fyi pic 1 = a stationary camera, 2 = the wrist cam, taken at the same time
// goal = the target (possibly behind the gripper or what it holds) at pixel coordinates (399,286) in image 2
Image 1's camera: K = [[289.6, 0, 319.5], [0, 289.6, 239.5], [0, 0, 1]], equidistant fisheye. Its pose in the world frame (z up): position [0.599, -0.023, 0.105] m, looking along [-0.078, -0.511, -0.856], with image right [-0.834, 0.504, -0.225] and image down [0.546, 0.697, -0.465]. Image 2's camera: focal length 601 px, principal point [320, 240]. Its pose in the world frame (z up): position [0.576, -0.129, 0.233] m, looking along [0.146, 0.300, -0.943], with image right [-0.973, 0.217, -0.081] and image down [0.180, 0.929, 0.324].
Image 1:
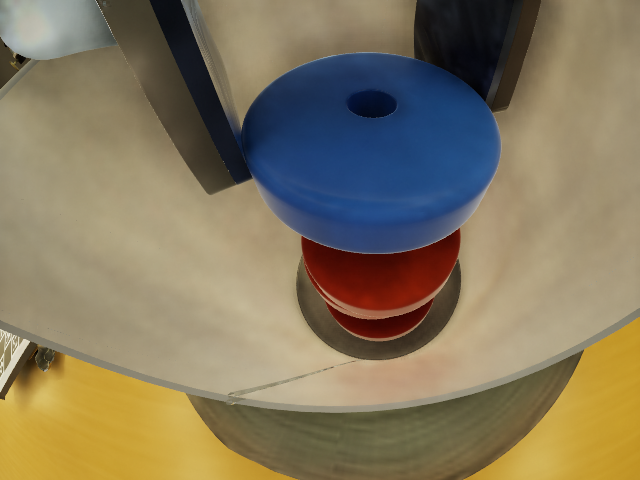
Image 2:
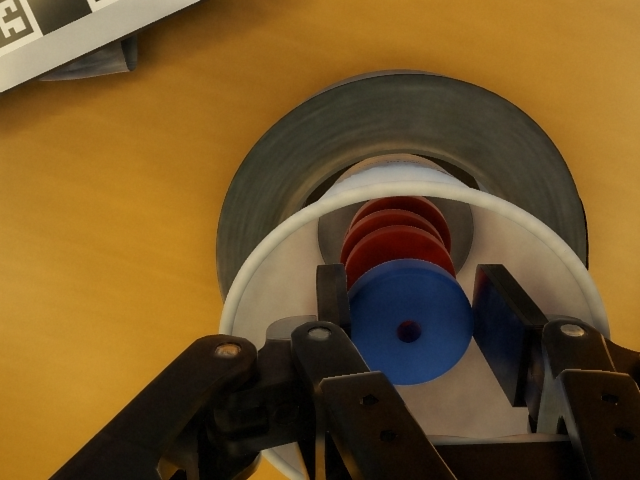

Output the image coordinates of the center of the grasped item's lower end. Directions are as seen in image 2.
[403, 315]
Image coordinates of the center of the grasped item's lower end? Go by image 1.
[370, 153]
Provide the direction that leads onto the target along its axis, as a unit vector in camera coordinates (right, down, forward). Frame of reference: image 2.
[0.08, -0.32, 0.94]
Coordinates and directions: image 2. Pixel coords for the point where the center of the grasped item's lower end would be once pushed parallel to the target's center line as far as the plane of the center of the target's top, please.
[400, 285]
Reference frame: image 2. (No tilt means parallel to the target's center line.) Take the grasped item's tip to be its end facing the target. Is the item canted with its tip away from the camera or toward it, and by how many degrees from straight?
Tip toward the camera, 3°
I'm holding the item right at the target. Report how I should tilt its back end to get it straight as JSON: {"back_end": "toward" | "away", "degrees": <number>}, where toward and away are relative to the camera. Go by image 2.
{"back_end": "toward", "degrees": 3}
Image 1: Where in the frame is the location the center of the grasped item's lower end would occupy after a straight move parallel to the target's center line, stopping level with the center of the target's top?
[379, 224]
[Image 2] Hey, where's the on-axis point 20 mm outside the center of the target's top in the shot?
[402, 313]
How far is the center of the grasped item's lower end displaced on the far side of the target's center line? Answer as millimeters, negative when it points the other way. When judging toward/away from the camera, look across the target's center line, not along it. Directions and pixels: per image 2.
-0.5
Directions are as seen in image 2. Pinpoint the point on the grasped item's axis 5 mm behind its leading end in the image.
[406, 323]
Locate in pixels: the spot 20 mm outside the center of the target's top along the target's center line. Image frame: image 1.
[372, 164]
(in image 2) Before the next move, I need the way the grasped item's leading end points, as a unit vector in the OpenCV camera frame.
[-0.03, -0.35, 0.94]
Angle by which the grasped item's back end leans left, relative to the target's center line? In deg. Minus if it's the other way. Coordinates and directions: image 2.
-6
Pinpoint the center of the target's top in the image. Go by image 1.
[379, 225]
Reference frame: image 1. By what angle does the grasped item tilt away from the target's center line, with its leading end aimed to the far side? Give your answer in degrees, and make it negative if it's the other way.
0
